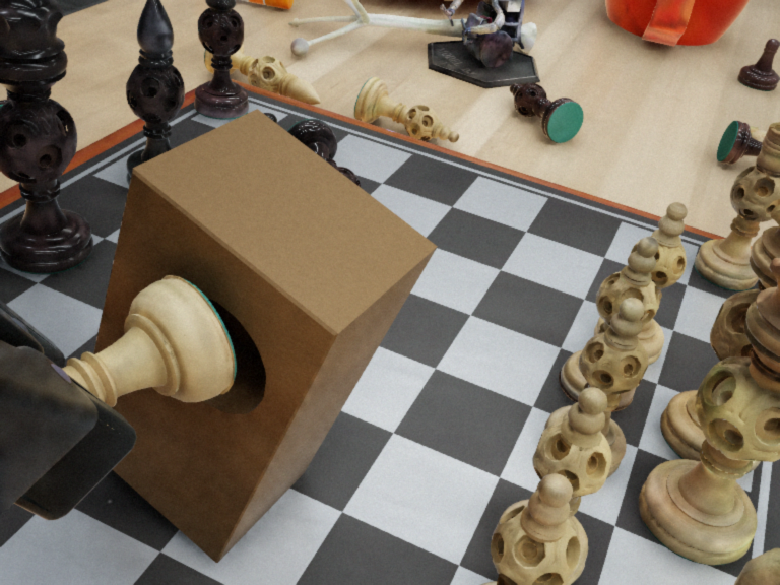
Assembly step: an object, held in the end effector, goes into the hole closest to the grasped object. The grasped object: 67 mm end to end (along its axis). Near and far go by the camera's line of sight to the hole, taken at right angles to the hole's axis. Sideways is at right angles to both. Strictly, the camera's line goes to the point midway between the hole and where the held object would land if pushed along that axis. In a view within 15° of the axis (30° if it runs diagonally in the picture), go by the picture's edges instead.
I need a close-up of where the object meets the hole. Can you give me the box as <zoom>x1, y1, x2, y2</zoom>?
<zoom>40, 180, 350, 490</zoom>
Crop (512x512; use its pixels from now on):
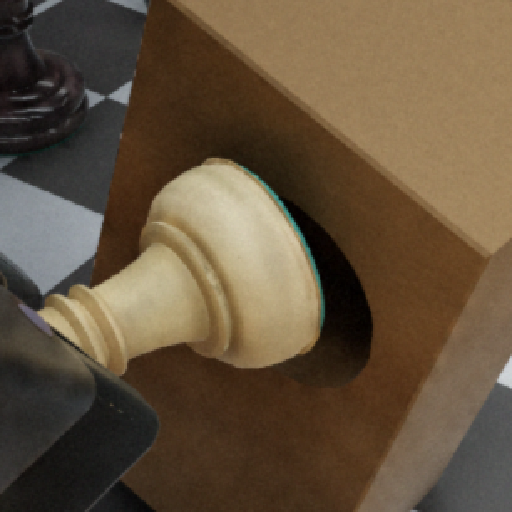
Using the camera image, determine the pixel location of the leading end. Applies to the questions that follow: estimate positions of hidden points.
x=261, y=254
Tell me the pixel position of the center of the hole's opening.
x=281, y=289
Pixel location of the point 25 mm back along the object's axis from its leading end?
x=96, y=337
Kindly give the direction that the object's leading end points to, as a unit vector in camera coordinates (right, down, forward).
[0.69, -0.38, 0.61]
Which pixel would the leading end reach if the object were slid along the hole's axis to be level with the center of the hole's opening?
x=280, y=241
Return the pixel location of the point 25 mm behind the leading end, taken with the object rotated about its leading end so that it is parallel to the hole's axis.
x=124, y=354
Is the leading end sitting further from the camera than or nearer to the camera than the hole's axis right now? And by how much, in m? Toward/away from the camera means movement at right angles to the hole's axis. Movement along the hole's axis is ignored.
nearer, 0.007 m
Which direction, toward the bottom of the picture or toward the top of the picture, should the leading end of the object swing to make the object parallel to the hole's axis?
up
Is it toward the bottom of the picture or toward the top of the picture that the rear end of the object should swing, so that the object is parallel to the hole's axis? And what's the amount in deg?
down, 9 degrees
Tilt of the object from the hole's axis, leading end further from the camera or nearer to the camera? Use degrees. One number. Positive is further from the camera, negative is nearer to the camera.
-9
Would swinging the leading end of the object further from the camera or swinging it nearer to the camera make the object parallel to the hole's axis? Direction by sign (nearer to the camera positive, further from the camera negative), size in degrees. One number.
-9
